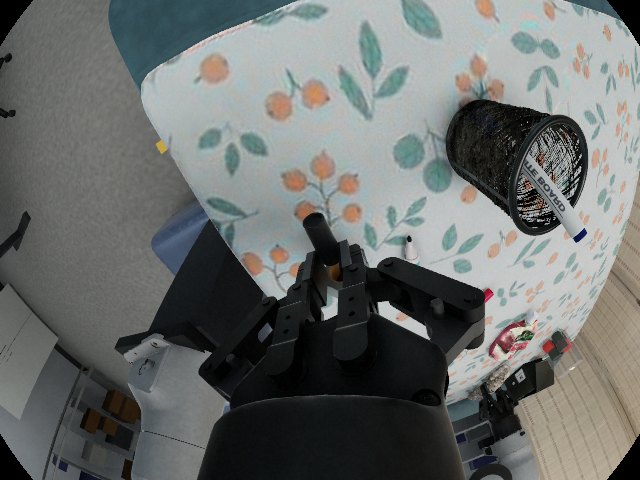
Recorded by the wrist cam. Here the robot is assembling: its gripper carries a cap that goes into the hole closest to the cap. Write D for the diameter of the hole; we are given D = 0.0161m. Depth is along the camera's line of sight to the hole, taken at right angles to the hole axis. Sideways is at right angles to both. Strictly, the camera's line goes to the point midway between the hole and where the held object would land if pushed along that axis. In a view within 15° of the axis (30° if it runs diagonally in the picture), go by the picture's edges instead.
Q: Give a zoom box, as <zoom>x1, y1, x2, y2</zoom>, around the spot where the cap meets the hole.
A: <zoom>270, 170, 390, 290</zoom>
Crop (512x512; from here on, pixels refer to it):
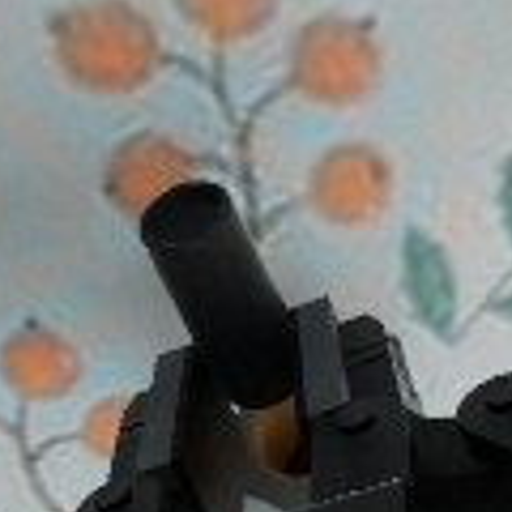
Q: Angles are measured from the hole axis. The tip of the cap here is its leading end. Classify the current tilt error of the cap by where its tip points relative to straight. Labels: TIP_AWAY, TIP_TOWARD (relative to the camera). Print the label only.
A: TIP_TOWARD
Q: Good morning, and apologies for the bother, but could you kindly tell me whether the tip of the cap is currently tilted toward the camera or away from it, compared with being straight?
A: Toward
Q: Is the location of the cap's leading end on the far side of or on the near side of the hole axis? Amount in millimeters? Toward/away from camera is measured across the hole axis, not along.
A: 3.2 mm to the far side
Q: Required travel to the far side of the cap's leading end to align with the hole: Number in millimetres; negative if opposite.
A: -3.2
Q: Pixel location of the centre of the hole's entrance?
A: [300, 433]
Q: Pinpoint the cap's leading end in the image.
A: [264, 371]
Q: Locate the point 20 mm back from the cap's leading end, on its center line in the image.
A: [224, 293]
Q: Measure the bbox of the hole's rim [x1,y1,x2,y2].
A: [256, 391, 345, 476]
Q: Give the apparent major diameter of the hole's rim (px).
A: 91
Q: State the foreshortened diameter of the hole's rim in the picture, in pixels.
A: 82
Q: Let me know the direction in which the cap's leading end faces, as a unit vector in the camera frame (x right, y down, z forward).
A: [0.33, 0.63, 0.70]
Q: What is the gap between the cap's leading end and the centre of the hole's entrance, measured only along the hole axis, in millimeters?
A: 21.2
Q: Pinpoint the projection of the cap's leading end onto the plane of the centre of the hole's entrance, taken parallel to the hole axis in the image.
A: [291, 419]
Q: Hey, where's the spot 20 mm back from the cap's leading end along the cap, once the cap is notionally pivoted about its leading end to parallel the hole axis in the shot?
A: [232, 316]
